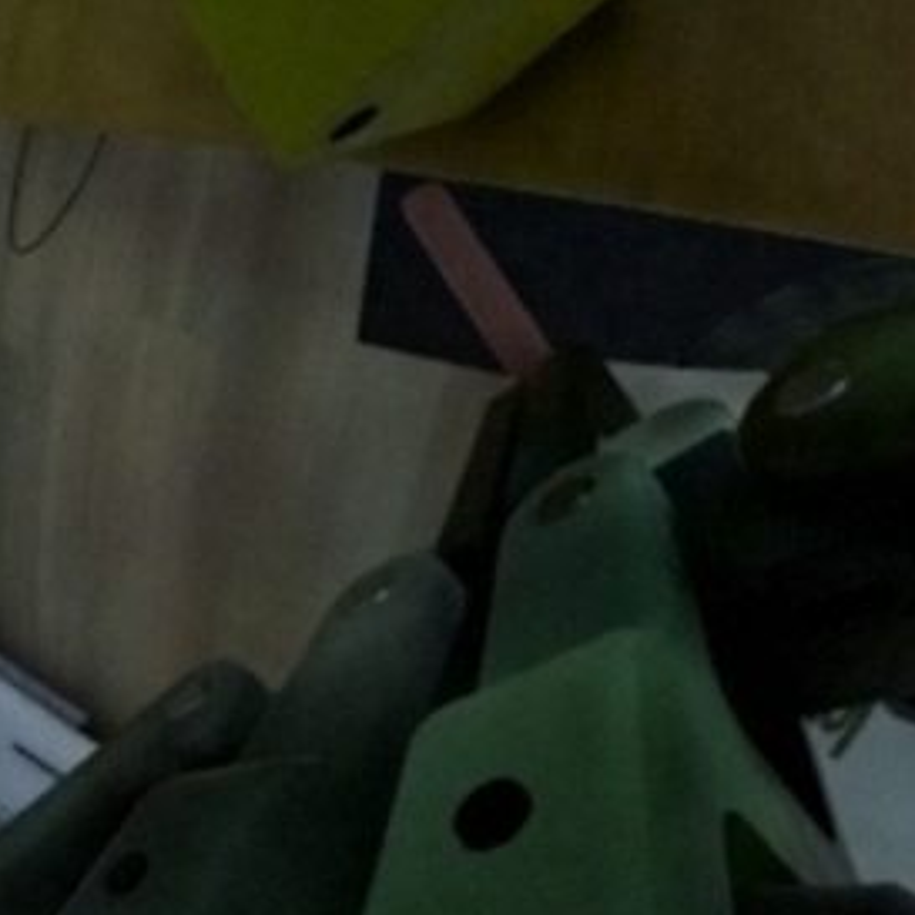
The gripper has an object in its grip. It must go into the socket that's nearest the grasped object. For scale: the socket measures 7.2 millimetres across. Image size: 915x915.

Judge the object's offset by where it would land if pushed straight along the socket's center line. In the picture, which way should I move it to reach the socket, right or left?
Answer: left
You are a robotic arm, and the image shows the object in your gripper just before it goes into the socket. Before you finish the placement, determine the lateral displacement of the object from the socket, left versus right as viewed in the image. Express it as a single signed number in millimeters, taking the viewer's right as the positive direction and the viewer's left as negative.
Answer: +2.0 mm
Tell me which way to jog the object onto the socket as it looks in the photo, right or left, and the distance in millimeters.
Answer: Left, 2.0 millimeters
